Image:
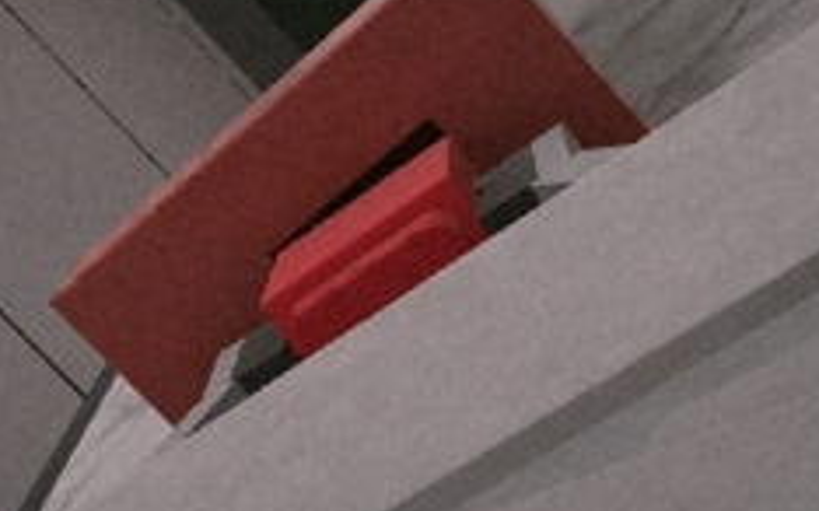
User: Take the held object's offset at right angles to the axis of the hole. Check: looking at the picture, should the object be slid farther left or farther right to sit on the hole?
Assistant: Farther left
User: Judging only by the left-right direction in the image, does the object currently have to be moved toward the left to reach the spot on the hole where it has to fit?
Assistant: Yes
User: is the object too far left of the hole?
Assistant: no
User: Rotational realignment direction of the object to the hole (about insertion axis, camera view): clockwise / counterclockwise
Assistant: counterclockwise
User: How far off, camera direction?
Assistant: 1.5 mm too far from the camera.
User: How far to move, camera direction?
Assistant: 1.5 mm toward the camera.
